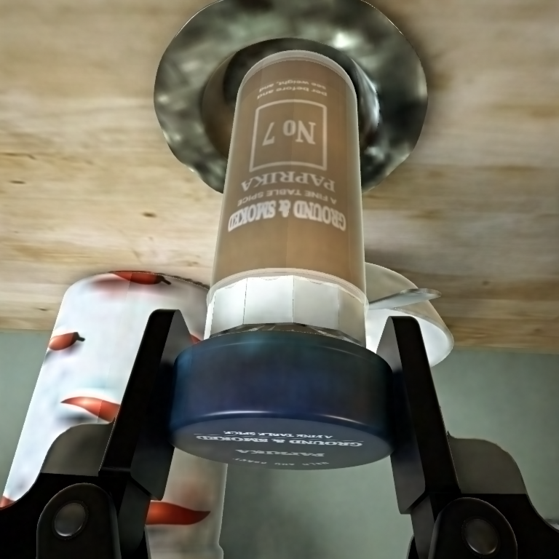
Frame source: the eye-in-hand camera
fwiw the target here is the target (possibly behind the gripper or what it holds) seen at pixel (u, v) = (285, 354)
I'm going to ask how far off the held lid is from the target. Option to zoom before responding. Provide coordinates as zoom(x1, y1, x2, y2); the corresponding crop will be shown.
zoom(140, 229, 470, 559)
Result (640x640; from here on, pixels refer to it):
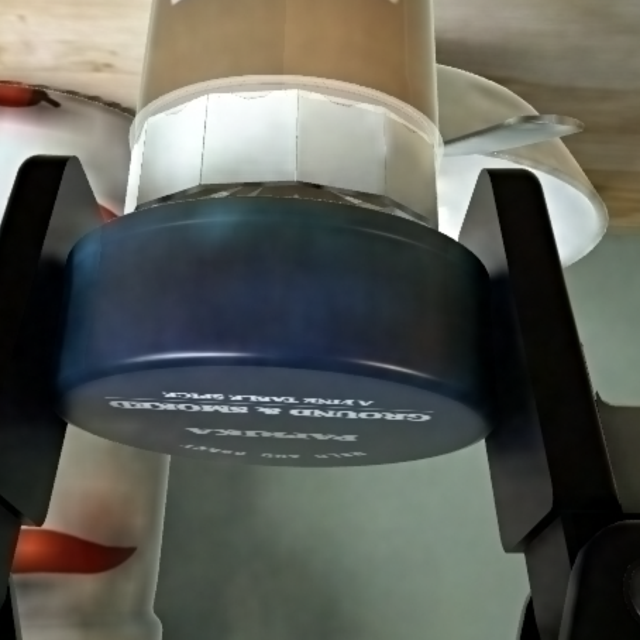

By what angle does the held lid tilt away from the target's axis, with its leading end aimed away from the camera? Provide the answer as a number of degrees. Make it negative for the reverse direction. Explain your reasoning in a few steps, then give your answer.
If it were straight, the held lid would be seen about 74° from end-on
It's seen about 69° from end-on
Its back end leans 74 - 69 = 5° nearer to the camera, so its leading end points further from the camera
So: 5

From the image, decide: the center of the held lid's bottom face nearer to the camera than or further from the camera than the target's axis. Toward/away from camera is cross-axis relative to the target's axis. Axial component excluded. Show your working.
Leading end at [276, 290], target at [282, 243]
Gap along the axis ≈ 10.4 mm
Pushed straight on, it lands at [279, 210]
Its miss has a component of 32.2 px nearer to the camera
Scale that way ≈ 2.54 px/mm
Offset = 32.2 / 2.54 = 12.7 mm
So: Nearer

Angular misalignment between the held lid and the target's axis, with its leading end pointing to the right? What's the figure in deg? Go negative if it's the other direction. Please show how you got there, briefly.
Leading end at [276, 290]
10 mm back along its center line: [273, 371]
If it were straight, that would be at [273, 373]
The difference has a component of 0.6 px to the left
At about 8.46 px/mm, that's 0.6 / 8.46 = 0.1 mm
Its back end leans asin(0.1 / 10) = 1° that way, so its leading end points to the right
So: 1
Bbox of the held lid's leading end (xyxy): [66, 194, 490, 353]
